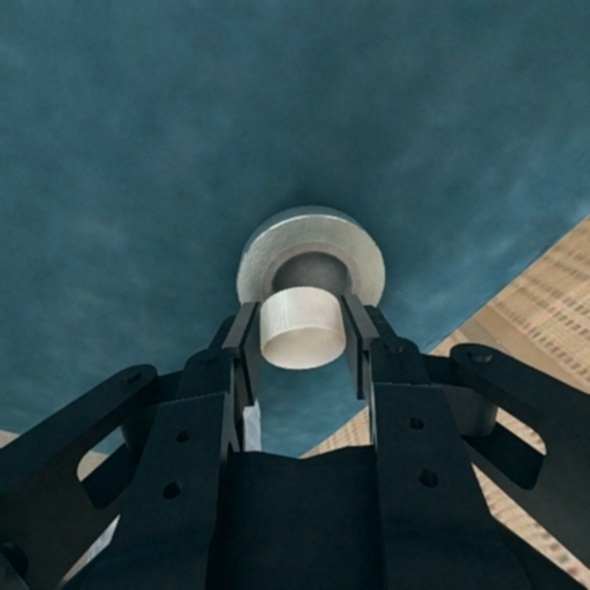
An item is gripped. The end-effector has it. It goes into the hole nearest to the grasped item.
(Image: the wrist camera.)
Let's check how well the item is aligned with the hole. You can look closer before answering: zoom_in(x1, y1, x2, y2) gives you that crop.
zoom_in(200, 190, 410, 400)
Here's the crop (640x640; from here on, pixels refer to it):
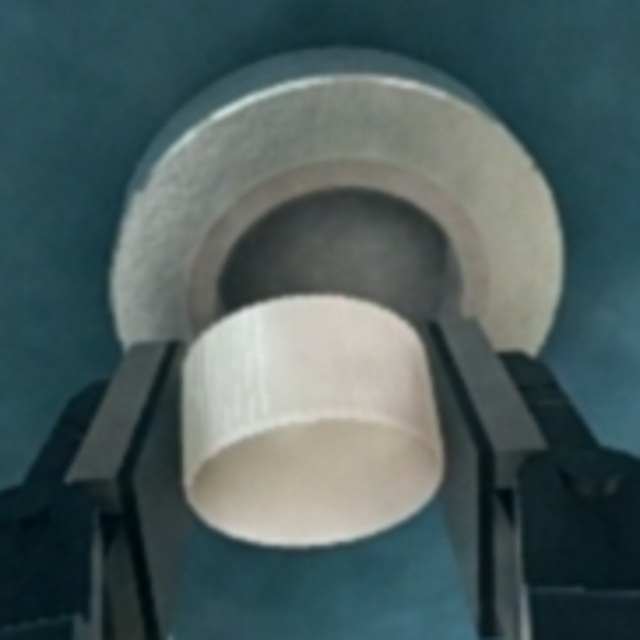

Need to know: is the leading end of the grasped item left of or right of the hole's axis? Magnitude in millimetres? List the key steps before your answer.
Leading end at (303, 374), hole at (339, 302)
Gap along the axis ≈ 13.7 mm
Pushed straight in, it lands at (295, 320)
Its miss has a component of 47.1 px left
Scale that way ≈ 6.84 px/mm
Offset = 47.1 / 6.84 = 6.9 mm
=> Left, 6.9 mm

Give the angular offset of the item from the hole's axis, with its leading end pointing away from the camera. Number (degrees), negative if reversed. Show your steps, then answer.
If it were straight, the item would be seen about 36° from end-on
It's seen about 54° from end-on
Its tail end leans 54 - 36 = 18° away from the camera, so its leading end points toward the camera
=> -18

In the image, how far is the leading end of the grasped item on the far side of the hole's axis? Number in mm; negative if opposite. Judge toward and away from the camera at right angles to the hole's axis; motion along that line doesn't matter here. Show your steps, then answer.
Leading end at (303, 374), hole at (339, 302)
Gap along the axis ≈ 13.7 mm
Pushed straight in, it lands at (295, 320)
Its miss has a component of 9.2 px away from the camera
Scale that way ≈ 5.8 px/mm
Offset = 9.2 / 5.8 = 1.6 mm
=> 1.6

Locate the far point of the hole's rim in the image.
(356, 399)

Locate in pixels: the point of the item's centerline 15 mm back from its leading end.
(314, 472)

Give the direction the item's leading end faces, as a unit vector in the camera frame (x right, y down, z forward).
[-0.08, -0.77, 0.64]

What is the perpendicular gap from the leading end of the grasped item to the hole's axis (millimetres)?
7.1 mm
